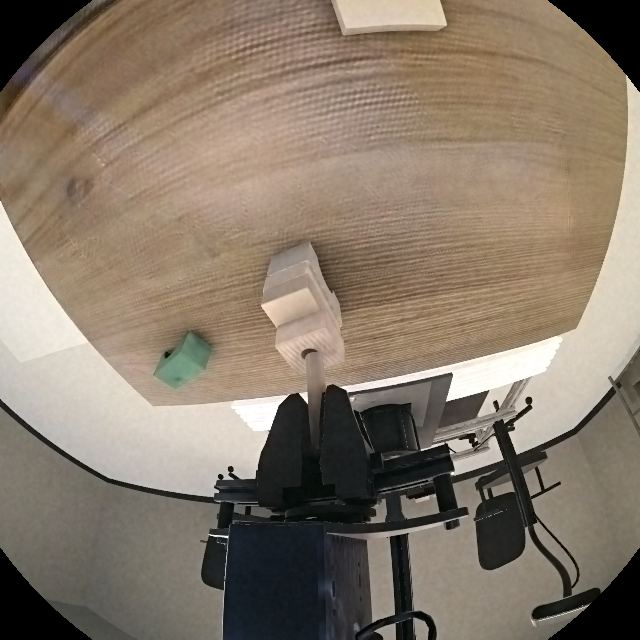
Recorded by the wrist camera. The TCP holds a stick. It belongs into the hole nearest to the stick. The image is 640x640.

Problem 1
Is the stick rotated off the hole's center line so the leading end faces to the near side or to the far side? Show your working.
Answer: Leading end at (314, 356)
30 mm back along its center line: (318, 409)
If it were straight, that would be at (315, 406)
The difference has a component of 3.8 px to the far side
At about 1.09 px/mm, that's 3.8 / 1.09 = 3.5 mm
Its back end leans asin(3.5 / 30) = 7° that way, so its leading end points to the near side
So: Near side

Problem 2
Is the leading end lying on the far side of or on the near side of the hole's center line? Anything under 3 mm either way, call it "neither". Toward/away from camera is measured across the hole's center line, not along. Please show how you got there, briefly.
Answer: Leading end at (314, 356), hole at (309, 355)
Gap along the axis ≈ 6.2 mm
Pushed straight in, it lands at (313, 348)
Its miss has a component of 7.0 px to the near side
Scale that way ≈ 1.24 px/mm
Offset = 7.0 / 1.24 = 5.6 mm
So: Near side

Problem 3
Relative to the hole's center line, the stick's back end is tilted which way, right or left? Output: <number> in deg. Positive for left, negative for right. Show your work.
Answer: Leading end at (314, 356)
30 mm back along its center line: (318, 409)
If it were straight, that would be at (315, 406)
The difference has a component of 3.4 px right
At about 2.21 px/mm, that's 3.4 / 2.21 = 1.5 mm
Its back end leans asin(1.5 / 30) = 3° that way, so its leading end points left
So: -3

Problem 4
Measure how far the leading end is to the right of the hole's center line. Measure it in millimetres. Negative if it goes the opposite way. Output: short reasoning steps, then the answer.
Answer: Leading end at (314, 356), hole at (309, 355)
Gap along the axis ≈ 6.2 mm
Pushed straight in, it lands at (313, 348)
Its miss has a component of 4.1 px right
Scale that way ≈ 1.84 px/mm
Offset = 4.1 / 1.84 = 2.2 mm
So: 2.2
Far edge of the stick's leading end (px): (314, 361)
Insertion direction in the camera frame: [-0.03, -0.66, 0.75]
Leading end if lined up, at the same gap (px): (309, 363)
